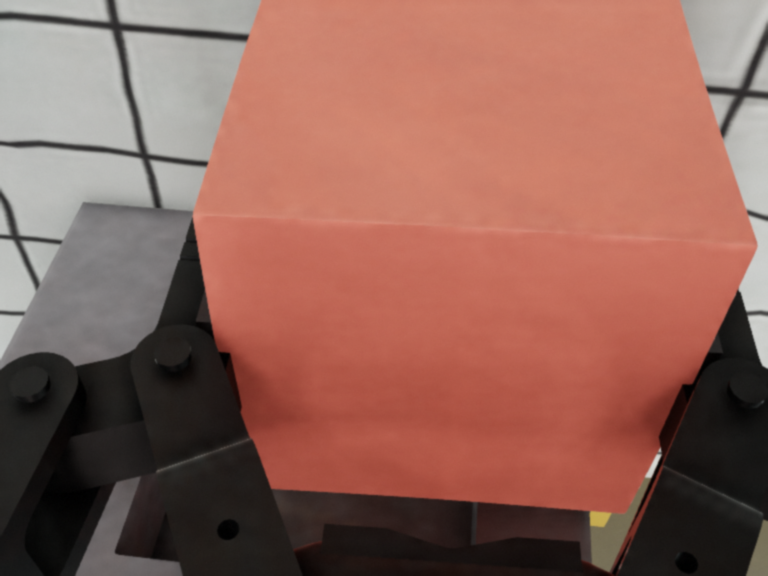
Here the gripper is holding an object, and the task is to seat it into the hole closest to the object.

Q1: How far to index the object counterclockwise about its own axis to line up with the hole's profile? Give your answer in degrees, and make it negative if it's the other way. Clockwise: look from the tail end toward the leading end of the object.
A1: -3
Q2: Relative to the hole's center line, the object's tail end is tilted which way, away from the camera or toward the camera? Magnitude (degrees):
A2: 1° away
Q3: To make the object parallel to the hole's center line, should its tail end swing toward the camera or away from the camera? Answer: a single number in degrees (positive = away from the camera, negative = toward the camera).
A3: -1
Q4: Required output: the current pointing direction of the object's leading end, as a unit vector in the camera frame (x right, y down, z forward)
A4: [0.00, 0.67, 0.74]
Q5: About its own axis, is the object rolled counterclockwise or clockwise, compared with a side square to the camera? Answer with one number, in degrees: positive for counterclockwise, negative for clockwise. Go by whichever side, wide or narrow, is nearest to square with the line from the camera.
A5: 2
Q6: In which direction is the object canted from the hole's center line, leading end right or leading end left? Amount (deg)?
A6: 1° left
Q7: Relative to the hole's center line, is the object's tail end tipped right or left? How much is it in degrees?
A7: 1° right
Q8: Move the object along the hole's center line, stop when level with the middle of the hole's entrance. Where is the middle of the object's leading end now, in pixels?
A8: (438, 404)
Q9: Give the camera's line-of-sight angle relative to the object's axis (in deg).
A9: 38
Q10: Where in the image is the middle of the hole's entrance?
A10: (321, 417)
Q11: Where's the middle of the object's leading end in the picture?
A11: (441, 350)
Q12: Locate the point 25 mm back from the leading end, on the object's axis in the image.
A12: (449, 268)
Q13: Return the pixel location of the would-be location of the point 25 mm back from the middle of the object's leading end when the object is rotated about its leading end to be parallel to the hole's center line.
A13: (447, 270)
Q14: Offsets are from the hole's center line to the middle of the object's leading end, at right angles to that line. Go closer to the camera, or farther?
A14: Closer.
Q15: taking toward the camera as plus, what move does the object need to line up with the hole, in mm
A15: +3 mm
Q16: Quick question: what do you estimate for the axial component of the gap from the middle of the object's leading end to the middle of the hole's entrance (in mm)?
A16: 20
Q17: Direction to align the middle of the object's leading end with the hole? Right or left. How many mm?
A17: 26 mm left
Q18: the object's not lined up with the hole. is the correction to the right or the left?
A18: to the left
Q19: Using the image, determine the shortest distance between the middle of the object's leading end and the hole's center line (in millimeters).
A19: 27
